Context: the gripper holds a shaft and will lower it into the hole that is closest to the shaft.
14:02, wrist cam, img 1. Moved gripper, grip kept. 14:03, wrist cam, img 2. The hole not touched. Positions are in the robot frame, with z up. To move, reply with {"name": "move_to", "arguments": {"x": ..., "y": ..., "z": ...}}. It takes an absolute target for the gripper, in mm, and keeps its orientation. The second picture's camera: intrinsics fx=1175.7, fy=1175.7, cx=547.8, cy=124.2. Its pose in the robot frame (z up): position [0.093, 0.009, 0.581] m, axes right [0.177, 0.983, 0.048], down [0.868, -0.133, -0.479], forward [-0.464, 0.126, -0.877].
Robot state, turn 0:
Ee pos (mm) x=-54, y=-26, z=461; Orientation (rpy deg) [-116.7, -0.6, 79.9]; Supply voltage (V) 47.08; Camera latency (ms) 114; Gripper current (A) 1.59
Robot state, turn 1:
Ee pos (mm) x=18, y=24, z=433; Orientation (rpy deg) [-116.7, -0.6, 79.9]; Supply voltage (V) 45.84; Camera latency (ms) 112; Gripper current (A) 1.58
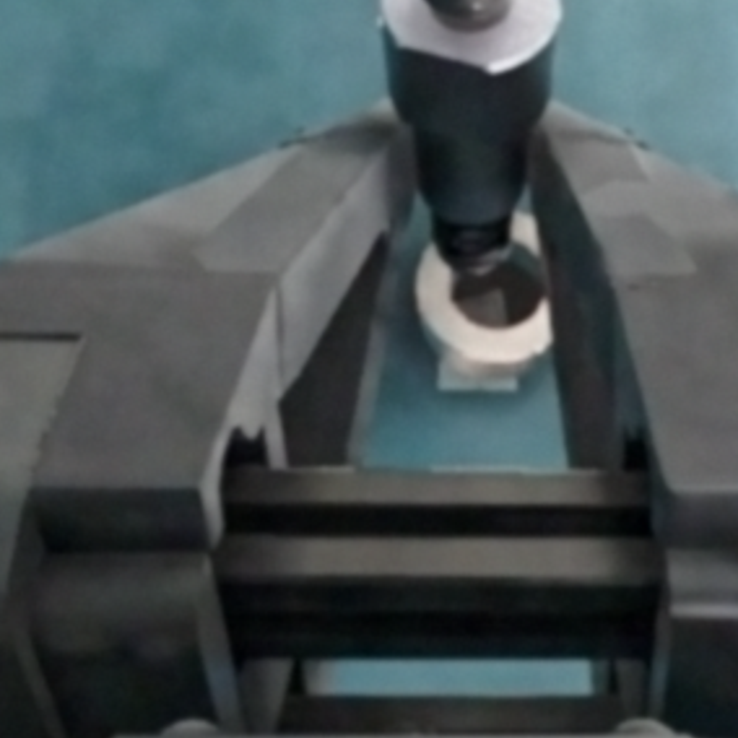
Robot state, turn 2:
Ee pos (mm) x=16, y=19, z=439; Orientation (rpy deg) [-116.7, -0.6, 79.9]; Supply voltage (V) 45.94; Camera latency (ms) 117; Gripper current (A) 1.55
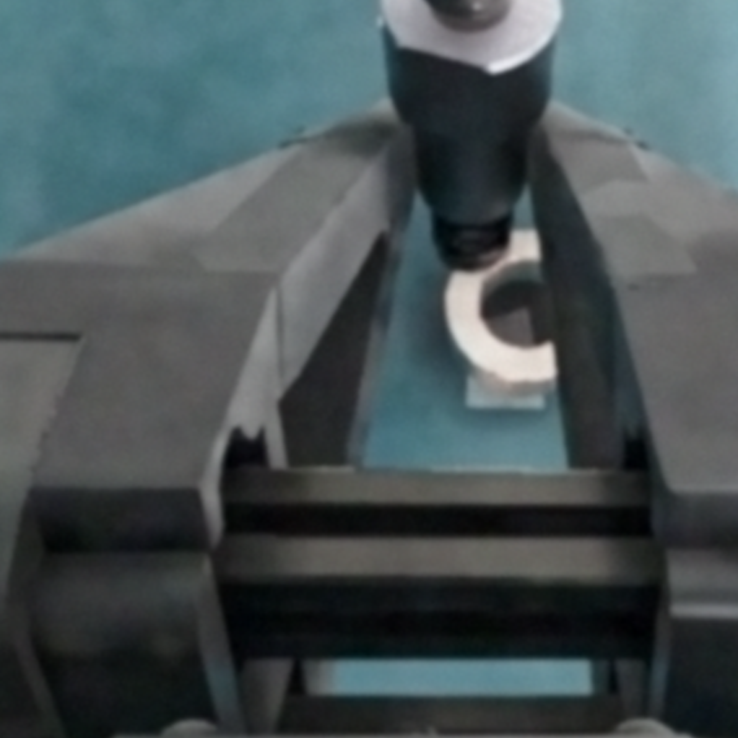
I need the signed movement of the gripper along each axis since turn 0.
x=70, y=45, z=-22
